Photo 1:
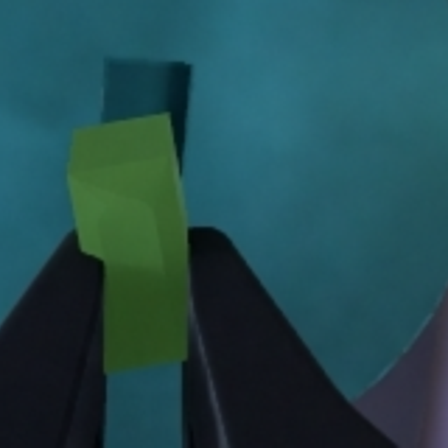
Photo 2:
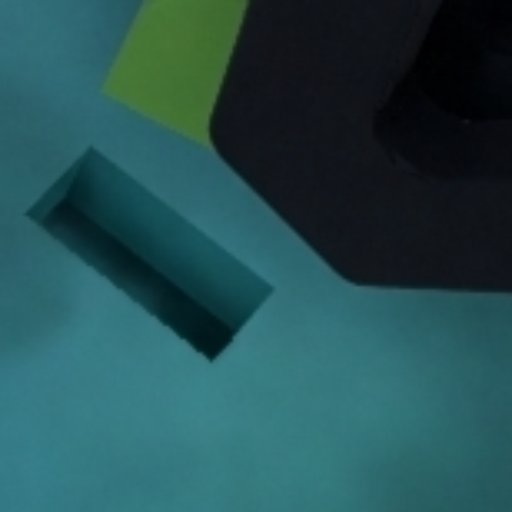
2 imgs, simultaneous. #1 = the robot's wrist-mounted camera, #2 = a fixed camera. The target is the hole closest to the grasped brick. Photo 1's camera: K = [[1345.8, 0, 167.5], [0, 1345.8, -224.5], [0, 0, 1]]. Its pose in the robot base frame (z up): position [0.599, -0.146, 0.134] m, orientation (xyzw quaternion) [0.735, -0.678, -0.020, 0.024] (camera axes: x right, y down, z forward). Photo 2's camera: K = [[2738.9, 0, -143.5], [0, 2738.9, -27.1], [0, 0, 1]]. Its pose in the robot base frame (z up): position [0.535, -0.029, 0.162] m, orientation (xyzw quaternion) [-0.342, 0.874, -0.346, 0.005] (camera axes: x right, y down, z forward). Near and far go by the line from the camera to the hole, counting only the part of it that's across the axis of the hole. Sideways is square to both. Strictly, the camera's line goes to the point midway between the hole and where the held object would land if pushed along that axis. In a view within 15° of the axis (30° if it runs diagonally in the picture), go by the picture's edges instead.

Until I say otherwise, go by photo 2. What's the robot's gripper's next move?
Twist the grasped brick 15 deg clockwise, as seen from its back end. Then slide it straight in.
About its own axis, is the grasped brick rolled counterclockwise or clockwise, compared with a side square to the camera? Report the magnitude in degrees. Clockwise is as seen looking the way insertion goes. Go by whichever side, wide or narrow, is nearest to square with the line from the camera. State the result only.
7 deg counterclockwise
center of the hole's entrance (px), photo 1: (142, 145)
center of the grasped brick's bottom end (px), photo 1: (138, 213)
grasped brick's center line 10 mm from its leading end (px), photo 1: (136, 268)
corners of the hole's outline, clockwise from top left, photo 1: (104, 56), (194, 63), (179, 233), (91, 226)
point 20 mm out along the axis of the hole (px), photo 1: (138, 228)
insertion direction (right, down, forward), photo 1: [0.00, -0.06, 1.00]
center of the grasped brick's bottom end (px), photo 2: (228, 106)
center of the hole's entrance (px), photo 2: (150, 251)
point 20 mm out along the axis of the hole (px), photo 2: (244, 89)
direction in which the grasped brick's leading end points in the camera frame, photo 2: [-0.25, 0.60, 0.76]
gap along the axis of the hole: 17.8 mm
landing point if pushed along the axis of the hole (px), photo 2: (145, 249)
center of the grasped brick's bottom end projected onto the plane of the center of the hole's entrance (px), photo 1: (141, 141)
